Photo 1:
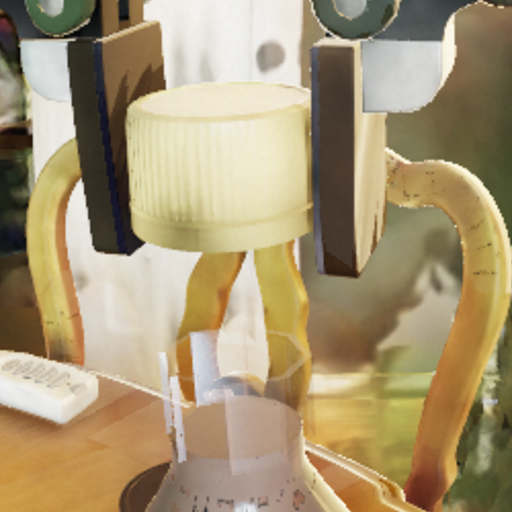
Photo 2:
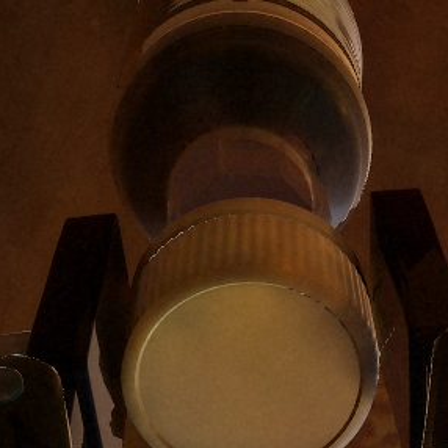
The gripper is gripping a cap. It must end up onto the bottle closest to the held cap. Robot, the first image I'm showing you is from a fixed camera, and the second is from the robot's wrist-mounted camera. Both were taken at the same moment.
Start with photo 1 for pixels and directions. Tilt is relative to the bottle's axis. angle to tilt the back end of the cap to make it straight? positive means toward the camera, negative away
-5°

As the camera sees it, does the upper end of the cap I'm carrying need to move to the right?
Yes

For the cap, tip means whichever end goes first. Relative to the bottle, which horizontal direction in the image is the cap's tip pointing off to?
Right
